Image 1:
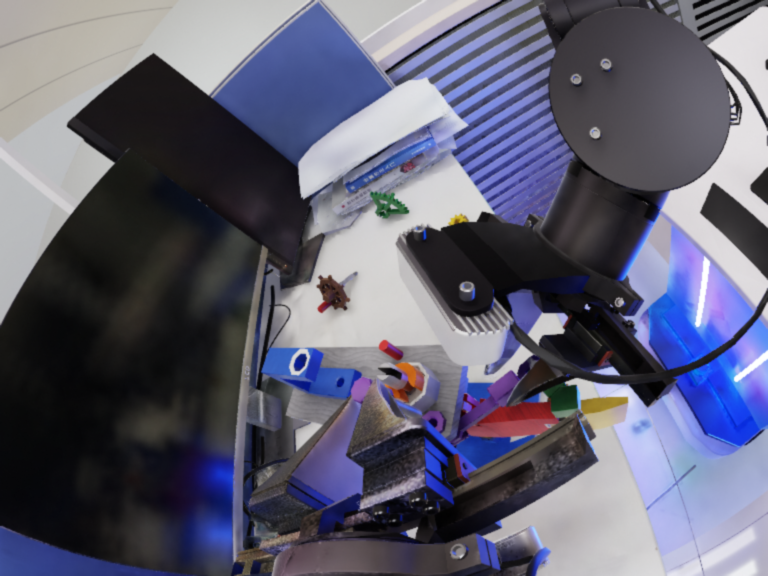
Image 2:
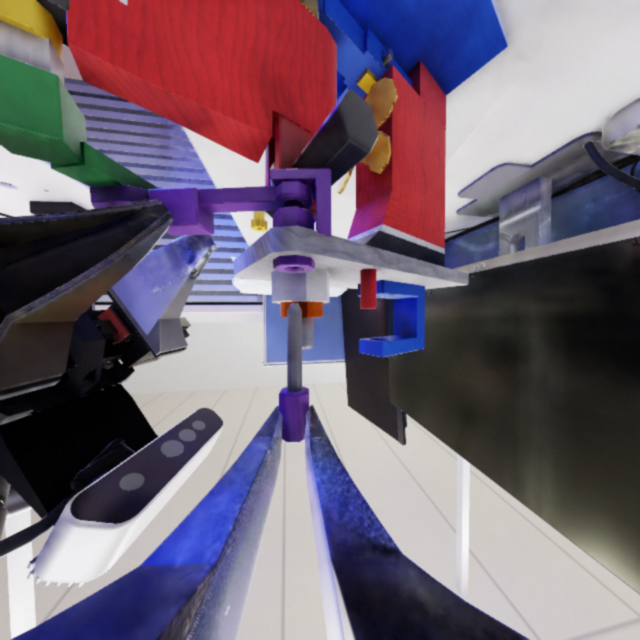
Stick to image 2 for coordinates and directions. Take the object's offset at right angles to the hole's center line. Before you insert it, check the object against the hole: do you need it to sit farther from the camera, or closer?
Closer
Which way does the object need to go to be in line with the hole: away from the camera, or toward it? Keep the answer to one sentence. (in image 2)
It needs to go toward the camera.
